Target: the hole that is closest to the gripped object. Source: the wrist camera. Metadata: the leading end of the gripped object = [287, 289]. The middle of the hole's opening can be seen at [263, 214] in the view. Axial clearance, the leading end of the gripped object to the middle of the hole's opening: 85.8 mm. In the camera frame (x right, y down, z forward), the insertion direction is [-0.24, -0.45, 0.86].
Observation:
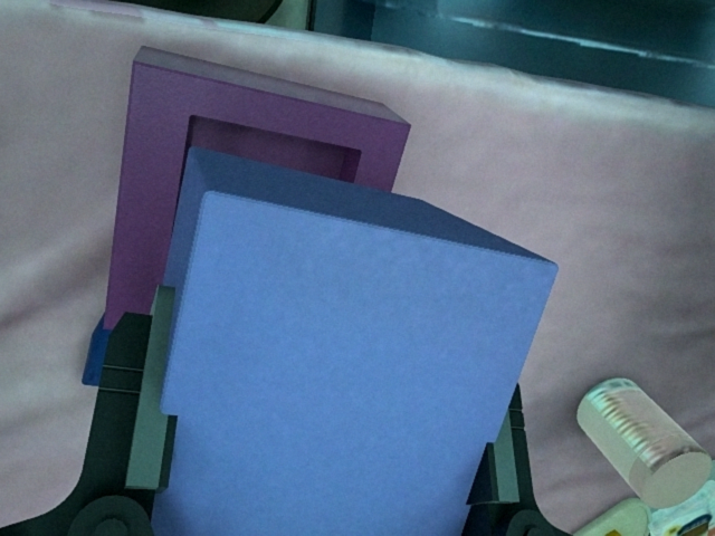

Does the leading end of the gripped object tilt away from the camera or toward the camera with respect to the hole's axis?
away
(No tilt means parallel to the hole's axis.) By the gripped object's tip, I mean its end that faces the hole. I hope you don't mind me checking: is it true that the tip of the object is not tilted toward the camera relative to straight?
Yes
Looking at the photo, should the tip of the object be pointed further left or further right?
It should be pointed further right.
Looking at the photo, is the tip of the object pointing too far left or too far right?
It's pointing too far left.
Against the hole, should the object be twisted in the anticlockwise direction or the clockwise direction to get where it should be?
anticlockwise
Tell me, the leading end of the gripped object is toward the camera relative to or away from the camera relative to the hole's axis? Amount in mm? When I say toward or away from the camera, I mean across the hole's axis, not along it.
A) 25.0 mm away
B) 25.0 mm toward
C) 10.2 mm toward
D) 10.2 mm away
C
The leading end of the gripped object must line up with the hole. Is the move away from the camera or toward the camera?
away
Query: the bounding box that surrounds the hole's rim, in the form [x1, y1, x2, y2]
[164, 114, 363, 296]
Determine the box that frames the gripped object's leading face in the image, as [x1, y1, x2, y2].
[143, 144, 425, 404]
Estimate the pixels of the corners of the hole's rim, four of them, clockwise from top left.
[189, 114], [363, 150], [323, 296], [164, 277]
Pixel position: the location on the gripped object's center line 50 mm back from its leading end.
[328, 361]
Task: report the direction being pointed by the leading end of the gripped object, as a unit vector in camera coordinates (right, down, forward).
[-0.29, -0.29, 0.91]
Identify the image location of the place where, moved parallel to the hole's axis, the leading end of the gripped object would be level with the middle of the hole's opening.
[259, 192]
